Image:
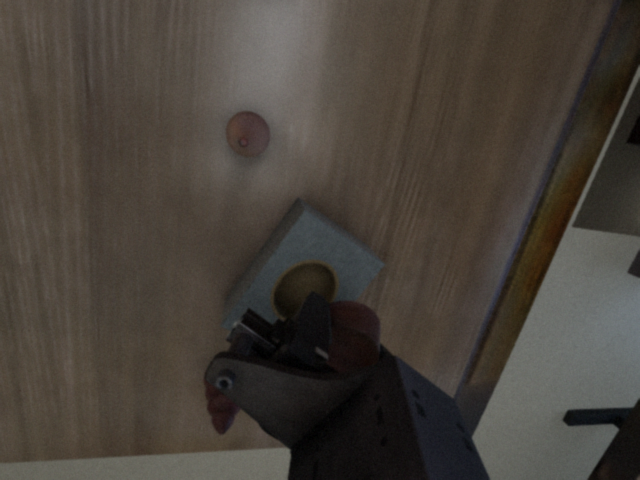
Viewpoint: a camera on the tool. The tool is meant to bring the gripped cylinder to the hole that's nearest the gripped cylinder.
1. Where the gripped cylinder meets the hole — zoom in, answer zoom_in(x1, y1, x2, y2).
zoom_in(230, 210, 430, 410)
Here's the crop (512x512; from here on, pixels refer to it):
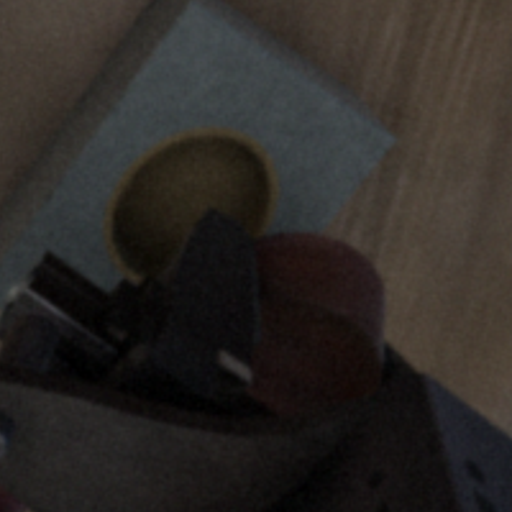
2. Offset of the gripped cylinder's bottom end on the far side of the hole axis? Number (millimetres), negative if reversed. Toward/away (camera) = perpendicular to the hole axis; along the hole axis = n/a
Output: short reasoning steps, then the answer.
Leading end at (291,303), hole at (192,211)
Gap along the axis ≈ 37.6 mm
Pushed straight in, it lands at (252,210)
Its miss has a component of 19.0 px farther from the camera
Scale that way ≈ 3.55 px/mm
Offset = 19.0 / 3.55 = 5.4 mm
Final answer: 5.4
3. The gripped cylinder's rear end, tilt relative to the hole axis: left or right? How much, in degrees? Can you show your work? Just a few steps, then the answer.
Leading end at (291,303)
10 mm back along its center line: (284,342)
If it were straight, that would be at (304,336)
The difference has a component of 21.5 px left
At about 5.26 px/mm, that's 21.5 / 5.26 = 4.1 mm
Its rear end leans asin(4.1 / 10) = 24° that way, so its leading end points right
Final answer: Left, 24°
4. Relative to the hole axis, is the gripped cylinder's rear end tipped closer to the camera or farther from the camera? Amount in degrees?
Farther, 2°
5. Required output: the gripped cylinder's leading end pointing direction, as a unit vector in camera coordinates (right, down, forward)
[0.21, -0.49, 0.85]
